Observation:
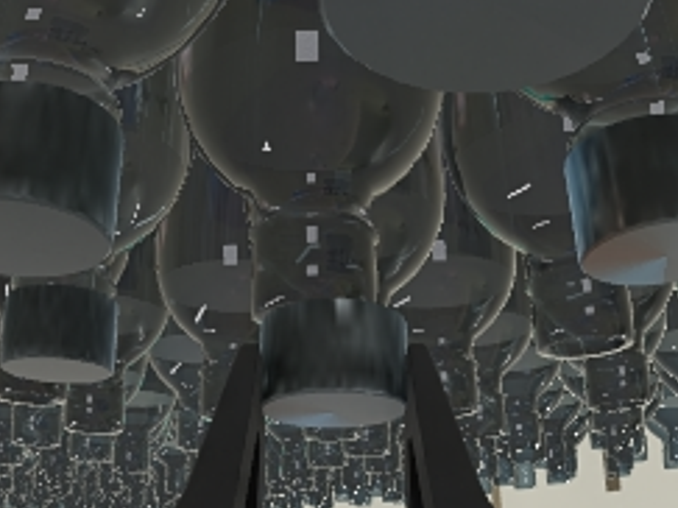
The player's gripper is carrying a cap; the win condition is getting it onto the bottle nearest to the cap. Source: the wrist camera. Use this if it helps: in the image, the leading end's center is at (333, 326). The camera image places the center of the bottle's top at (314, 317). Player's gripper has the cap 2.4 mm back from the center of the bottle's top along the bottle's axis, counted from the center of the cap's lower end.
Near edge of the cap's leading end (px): (334, 297)
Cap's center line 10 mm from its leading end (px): (333, 376)
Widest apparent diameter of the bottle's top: 125 px
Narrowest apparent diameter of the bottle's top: 37 px
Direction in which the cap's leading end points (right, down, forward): [0.00, -0.94, 0.33]
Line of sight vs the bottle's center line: 73°
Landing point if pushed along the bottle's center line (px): (333, 314)
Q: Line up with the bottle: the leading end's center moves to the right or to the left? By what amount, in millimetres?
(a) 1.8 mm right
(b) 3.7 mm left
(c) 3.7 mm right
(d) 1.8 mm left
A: b
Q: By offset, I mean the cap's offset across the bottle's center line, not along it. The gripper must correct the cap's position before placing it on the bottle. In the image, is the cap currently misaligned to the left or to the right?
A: To the right
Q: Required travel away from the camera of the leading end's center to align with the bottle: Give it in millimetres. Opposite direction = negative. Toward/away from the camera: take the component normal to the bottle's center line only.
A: 1.6
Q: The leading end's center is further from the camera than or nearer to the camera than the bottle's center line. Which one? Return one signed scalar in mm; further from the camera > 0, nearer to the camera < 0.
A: -1.6
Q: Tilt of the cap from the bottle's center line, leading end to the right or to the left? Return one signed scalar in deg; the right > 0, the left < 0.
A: 1
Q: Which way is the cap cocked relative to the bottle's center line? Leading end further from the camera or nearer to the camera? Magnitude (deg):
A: 4° further
